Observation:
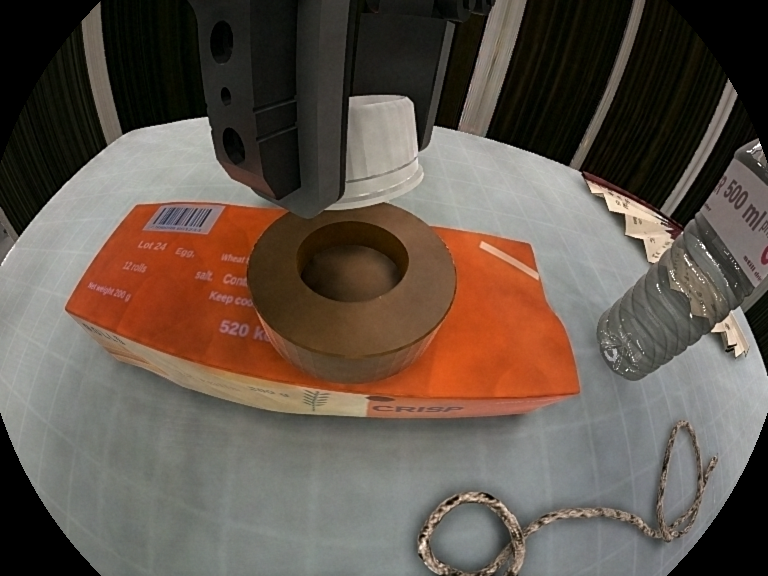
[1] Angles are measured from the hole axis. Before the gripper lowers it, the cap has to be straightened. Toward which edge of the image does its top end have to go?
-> Right
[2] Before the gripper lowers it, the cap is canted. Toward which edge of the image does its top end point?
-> Left
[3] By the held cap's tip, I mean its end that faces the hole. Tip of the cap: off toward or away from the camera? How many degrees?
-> Toward, 9°
